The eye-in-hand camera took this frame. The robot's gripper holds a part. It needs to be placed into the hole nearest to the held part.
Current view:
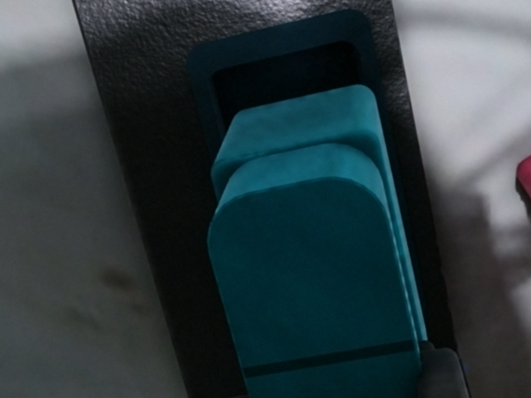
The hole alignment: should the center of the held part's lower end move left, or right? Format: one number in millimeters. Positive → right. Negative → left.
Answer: -2.6
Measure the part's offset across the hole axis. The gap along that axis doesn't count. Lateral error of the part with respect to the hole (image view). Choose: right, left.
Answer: Right
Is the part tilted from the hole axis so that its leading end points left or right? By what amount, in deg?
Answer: Right, 5°
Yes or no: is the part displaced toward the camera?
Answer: No
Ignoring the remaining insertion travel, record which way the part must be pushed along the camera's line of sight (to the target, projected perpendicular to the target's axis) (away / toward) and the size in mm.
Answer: Toward, 6.3 mm
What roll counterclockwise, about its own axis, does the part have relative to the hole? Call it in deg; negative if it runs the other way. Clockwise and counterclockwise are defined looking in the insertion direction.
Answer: +1
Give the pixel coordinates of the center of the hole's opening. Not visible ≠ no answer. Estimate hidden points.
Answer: (310, 190)
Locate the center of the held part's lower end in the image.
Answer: (330, 230)
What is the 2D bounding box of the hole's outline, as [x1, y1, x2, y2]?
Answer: [204, 37, 409, 328]
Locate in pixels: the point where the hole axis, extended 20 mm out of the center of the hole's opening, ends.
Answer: (316, 220)
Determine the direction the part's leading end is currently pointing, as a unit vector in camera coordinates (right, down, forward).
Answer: [0.11, -0.27, 0.96]
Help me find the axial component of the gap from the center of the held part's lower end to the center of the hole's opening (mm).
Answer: 12.0 mm
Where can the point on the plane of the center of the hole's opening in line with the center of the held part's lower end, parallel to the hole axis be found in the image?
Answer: (326, 211)
